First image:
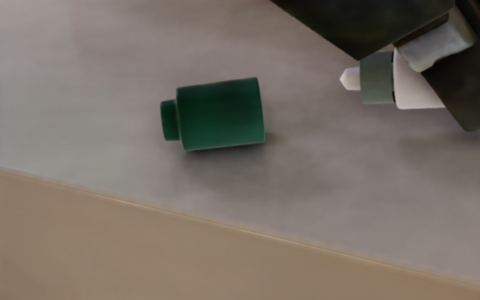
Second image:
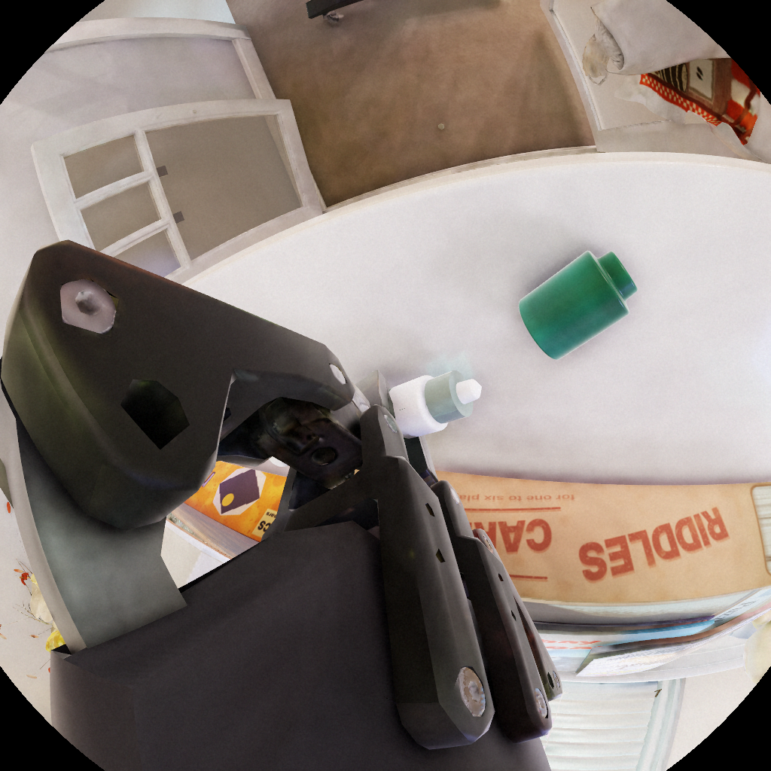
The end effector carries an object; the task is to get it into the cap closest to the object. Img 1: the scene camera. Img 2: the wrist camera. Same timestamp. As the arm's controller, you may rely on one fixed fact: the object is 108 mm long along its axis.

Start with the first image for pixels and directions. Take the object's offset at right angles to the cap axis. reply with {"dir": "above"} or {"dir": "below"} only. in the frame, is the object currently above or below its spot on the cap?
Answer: {"dir": "above"}

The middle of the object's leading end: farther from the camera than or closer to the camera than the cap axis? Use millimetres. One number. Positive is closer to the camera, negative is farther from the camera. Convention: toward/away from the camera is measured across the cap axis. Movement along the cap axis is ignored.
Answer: +0.3

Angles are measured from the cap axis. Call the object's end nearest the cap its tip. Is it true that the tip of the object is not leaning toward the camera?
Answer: Yes

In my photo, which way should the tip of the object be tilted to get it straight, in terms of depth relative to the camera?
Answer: Toward the camera

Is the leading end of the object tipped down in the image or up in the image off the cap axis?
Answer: up

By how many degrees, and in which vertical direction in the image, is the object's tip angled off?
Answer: 5° up

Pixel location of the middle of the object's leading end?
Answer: [339, 79]

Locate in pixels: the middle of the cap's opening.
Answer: [261, 109]

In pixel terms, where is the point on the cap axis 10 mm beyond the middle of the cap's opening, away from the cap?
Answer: [296, 105]

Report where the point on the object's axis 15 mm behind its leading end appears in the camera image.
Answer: [393, 77]

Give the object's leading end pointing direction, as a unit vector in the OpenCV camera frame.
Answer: [-0.97, 0.03, 0.24]

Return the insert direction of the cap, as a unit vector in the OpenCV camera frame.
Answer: [-0.99, 0.12, -0.01]

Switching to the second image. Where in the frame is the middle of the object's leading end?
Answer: [481, 386]

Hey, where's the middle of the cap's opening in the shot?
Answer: [539, 329]

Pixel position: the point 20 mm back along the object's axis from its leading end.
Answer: [425, 405]

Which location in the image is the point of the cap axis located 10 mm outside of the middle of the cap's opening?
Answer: [511, 348]

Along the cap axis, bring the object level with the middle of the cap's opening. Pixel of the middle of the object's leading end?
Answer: [546, 346]

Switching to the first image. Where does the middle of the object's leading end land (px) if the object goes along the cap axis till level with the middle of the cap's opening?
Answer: [258, 89]

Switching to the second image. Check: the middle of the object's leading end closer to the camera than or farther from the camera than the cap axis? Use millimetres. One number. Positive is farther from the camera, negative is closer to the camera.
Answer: -3.4

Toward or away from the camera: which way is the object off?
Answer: Toward the camera
